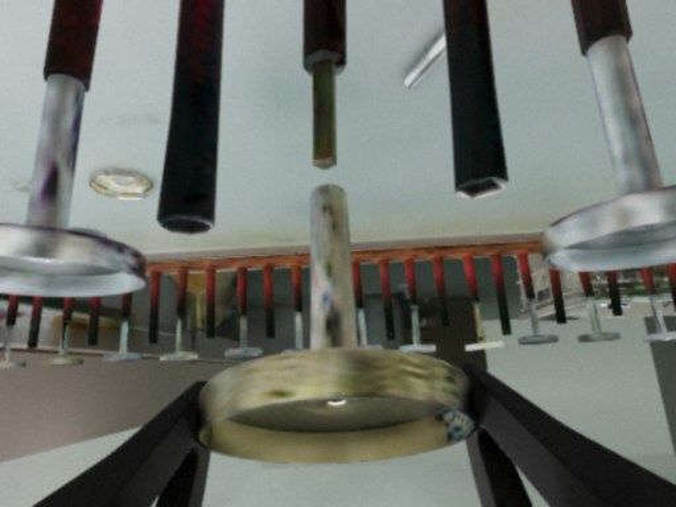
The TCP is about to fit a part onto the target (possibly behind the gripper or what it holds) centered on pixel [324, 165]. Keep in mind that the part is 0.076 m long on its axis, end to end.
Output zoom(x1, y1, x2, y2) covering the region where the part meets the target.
zoom(190, 130, 370, 310)
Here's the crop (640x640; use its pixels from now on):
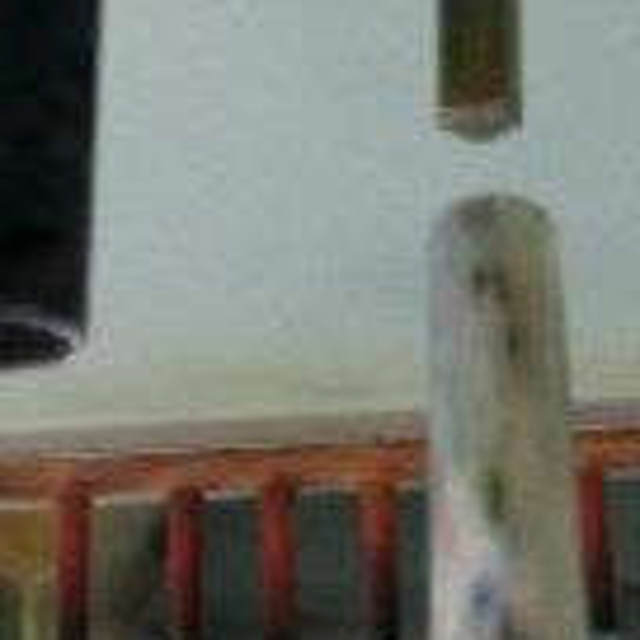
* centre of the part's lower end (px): (493, 239)
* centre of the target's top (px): (480, 126)
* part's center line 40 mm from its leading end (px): (507, 613)
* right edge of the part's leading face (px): (559, 236)
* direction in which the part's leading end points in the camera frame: [-0.04, -0.82, 0.57]
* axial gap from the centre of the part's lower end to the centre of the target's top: 11.9 mm
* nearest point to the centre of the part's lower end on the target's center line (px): (484, 240)
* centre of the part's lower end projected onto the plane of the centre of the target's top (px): (488, 124)
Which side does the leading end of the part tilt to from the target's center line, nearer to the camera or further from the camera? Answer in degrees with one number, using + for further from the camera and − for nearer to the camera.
20
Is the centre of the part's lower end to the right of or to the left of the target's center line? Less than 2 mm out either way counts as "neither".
neither
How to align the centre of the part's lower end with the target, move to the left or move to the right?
left
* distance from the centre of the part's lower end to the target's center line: 0.9 mm
